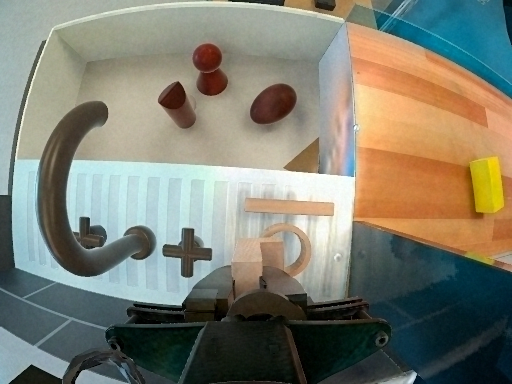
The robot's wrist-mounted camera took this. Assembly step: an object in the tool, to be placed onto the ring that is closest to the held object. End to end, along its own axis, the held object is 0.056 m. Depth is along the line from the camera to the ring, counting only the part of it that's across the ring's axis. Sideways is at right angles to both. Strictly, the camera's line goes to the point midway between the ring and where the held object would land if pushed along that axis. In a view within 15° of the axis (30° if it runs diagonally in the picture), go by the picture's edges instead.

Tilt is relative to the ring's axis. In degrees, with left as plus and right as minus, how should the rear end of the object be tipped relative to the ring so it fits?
-4°

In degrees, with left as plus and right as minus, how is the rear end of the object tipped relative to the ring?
+4°

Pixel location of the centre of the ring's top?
[284, 252]

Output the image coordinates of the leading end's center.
[260, 257]

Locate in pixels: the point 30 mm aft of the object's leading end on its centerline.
[261, 271]

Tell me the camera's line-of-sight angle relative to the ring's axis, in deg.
17 deg

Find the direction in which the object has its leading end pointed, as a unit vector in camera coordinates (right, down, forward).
[-0.02, -0.01, 1.00]

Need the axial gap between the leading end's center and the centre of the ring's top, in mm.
2.1 mm

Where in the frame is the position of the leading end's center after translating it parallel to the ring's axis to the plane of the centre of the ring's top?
[259, 256]
